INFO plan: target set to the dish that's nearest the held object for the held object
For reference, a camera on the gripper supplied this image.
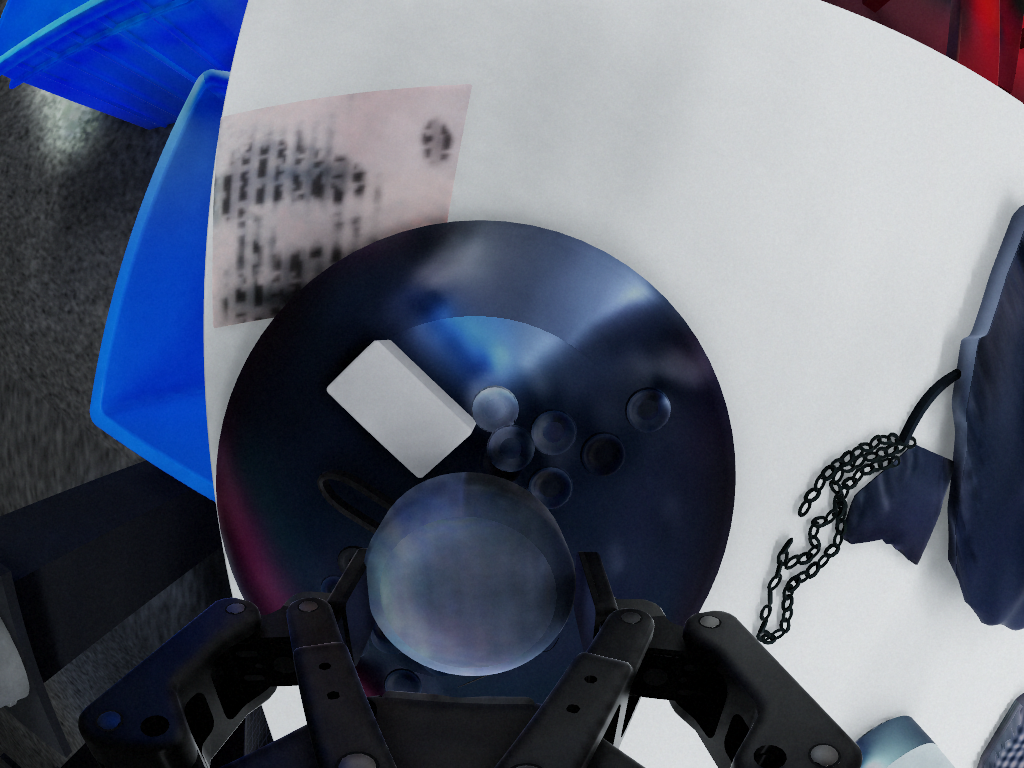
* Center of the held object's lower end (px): (469, 564)
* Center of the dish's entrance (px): (463, 535)
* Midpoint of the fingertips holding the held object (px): (478, 570)
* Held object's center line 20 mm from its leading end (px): (465, 592)
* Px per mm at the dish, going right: 2.4
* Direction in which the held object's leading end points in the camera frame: [-0.02, -0.07, 1.00]
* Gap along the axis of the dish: 39.8 mm
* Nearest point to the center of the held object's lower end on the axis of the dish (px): (451, 579)
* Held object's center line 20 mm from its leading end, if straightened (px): (463, 593)
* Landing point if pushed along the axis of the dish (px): (478, 521)
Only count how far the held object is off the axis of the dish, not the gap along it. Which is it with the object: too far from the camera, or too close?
Too close to the camera, 7.7 mm.
